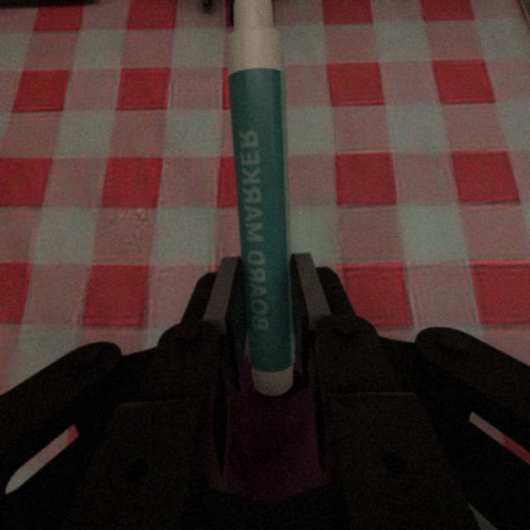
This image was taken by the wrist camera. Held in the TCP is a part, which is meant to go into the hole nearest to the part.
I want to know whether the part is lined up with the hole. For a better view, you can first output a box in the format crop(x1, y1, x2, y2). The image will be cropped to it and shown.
crop(150, 180, 380, 410)
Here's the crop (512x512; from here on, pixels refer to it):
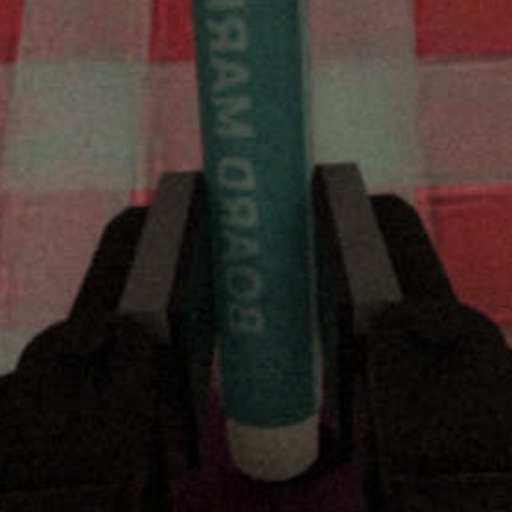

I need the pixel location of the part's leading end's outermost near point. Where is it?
[275, 484]

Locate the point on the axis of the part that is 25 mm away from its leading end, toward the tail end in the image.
[266, 308]

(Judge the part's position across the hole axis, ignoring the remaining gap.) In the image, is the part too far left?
Yes

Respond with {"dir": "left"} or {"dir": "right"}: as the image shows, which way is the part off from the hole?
{"dir": "left"}

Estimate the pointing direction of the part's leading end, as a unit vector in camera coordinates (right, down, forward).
[0.05, 0.97, 0.25]

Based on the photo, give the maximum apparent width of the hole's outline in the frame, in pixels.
113

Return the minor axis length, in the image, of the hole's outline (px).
65

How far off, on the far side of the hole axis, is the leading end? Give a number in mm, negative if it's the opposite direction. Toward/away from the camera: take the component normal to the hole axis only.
-4.9

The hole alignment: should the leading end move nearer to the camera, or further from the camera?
further

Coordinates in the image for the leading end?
[274, 456]

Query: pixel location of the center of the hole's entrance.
[291, 449]

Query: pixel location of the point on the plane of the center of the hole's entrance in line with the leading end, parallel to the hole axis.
[275, 467]

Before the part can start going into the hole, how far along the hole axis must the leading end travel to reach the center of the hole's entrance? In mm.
2.0 mm

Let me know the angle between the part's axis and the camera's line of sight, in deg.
55.5

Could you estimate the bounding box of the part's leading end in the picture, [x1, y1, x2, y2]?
[230, 430, 318, 484]

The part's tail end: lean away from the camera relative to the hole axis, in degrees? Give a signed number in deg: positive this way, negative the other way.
-1.2

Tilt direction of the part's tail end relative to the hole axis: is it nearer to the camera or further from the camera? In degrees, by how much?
1.2° nearer

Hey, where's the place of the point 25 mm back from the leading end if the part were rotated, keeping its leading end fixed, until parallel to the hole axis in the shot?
[266, 307]

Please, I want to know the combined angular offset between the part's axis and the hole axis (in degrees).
1.2
